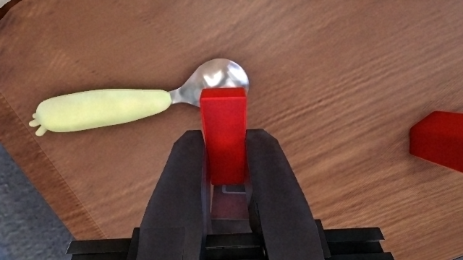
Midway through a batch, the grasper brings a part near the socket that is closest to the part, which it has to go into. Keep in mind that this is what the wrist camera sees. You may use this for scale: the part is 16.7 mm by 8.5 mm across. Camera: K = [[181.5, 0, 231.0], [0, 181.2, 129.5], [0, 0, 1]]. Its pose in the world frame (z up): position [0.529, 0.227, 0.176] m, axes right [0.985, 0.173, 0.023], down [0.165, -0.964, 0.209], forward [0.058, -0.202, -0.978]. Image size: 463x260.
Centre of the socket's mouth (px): [243, 184]
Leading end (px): [227, 178]
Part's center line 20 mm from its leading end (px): [226, 150]
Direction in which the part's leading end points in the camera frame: [0.02, 0.80, 0.60]
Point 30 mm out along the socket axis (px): [249, 136]
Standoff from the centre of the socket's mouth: 0.37 cm
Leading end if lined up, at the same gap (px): [244, 179]
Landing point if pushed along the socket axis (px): [227, 183]

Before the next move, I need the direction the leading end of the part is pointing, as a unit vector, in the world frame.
[0.19, -0.89, -0.42]

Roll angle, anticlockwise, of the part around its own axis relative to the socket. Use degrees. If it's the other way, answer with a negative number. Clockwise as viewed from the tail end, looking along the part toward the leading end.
0.7

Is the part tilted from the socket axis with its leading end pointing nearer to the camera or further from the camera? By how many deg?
7.7° further

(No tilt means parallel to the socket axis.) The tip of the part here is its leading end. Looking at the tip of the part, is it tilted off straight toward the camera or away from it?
Away

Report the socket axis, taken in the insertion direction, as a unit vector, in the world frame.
[0.12, -0.95, -0.30]

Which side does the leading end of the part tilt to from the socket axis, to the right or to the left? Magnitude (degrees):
3.7° right

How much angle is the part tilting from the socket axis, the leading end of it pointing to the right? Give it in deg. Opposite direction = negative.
3.7

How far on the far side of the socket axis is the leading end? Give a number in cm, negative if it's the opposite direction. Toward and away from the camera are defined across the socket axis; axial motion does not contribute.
-0.08
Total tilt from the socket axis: 8.5°
